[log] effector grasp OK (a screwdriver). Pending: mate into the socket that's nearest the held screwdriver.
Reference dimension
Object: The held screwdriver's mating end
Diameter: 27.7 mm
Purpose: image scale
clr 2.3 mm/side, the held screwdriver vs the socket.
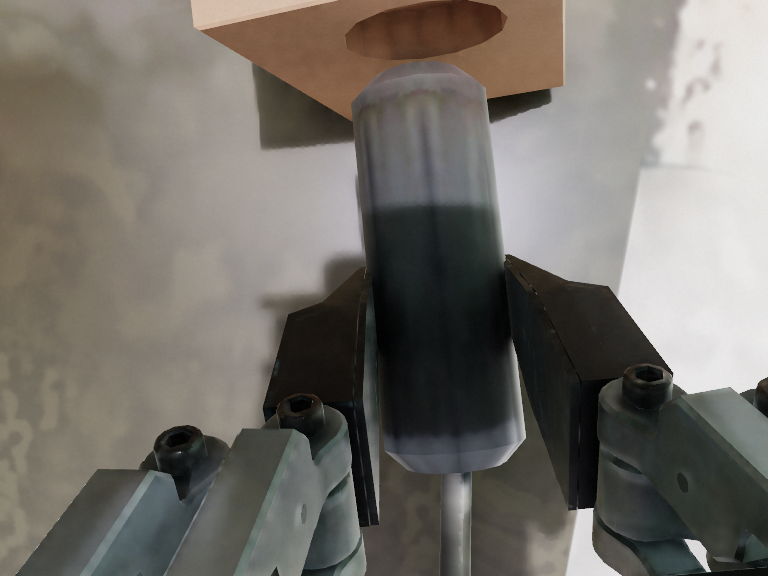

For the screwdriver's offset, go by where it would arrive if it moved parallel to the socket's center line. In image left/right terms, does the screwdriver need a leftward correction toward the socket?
No
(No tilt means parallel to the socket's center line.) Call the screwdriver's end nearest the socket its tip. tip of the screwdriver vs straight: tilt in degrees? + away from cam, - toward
+7°
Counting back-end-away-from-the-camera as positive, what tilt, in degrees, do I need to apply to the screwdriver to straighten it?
7 degrees
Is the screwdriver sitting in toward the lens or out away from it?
out
